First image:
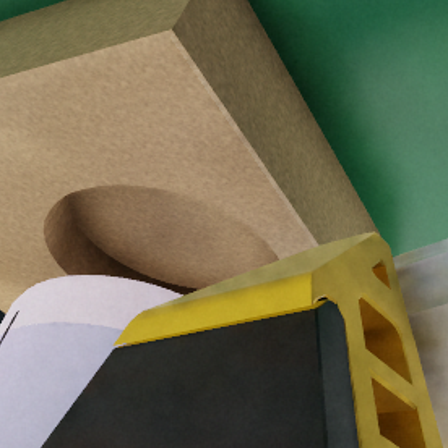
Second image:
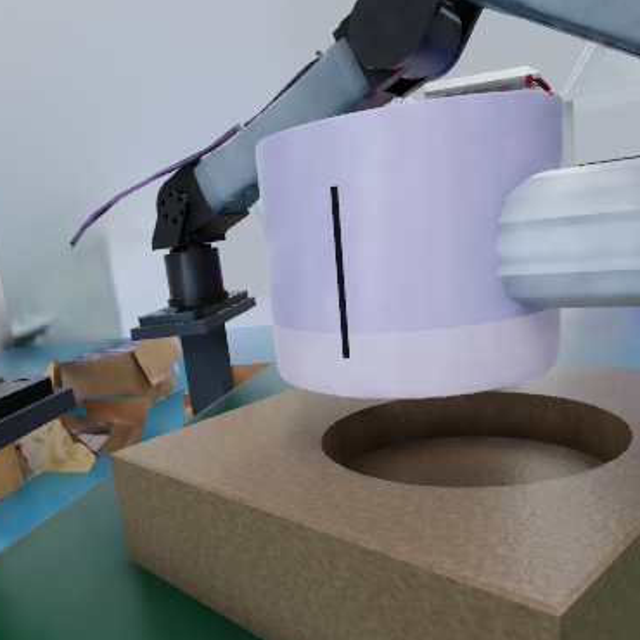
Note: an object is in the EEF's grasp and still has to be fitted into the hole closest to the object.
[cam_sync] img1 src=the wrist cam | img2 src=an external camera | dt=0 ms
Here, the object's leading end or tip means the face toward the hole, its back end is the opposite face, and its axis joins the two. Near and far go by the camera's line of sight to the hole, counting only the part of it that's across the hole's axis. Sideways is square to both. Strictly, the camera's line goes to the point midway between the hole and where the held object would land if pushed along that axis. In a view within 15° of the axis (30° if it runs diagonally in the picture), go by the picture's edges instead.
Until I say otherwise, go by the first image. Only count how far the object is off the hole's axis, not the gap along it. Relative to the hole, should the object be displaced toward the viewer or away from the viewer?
Toward the viewer
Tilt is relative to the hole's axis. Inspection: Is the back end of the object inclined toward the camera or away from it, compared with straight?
The back end is inclined 2° toward the camera.
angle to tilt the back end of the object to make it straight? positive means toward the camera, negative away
-2°
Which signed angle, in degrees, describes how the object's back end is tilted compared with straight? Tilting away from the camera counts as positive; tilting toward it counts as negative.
-2°
